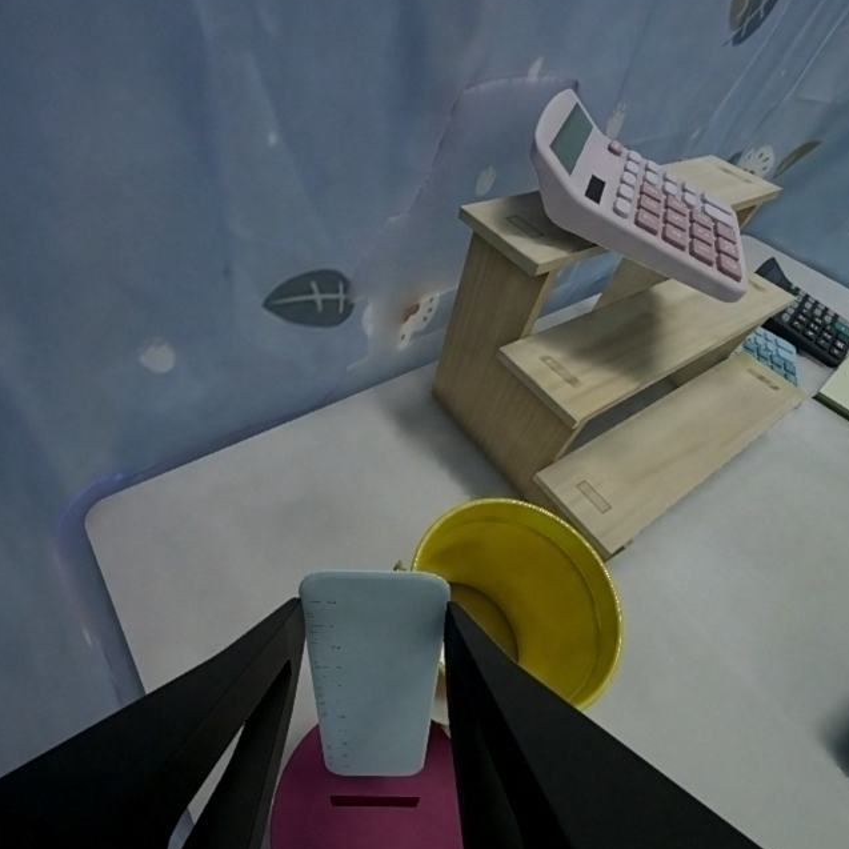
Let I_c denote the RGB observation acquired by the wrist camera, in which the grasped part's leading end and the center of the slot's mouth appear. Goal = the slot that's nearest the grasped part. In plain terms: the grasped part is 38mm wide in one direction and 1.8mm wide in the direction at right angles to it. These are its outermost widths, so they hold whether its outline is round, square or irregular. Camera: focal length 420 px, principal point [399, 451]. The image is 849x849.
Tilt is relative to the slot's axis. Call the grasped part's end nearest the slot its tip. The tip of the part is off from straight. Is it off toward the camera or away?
away
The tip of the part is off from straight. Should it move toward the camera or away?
toward
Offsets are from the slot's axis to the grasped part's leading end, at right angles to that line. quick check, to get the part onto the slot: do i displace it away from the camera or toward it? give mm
away from the camera, 3.0 mm
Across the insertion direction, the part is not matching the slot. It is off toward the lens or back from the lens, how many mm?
Toward the lens, 3.0 mm.
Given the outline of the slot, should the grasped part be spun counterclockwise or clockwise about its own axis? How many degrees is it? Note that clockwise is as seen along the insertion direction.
clockwise, 0.6 degrees
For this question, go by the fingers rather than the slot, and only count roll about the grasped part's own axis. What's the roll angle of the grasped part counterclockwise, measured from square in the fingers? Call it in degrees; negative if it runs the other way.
0.5
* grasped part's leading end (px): [374, 774]
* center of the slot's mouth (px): [374, 801]
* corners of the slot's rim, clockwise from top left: [330, 795], [418, 797], [419, 807], [328, 806]
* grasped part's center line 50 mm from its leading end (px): [374, 714]
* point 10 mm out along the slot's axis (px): [374, 791]
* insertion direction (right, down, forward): [-0.02, 0.86, 0.51]
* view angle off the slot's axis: 19.5 degrees
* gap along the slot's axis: 33.1 mm
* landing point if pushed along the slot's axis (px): [375, 809]
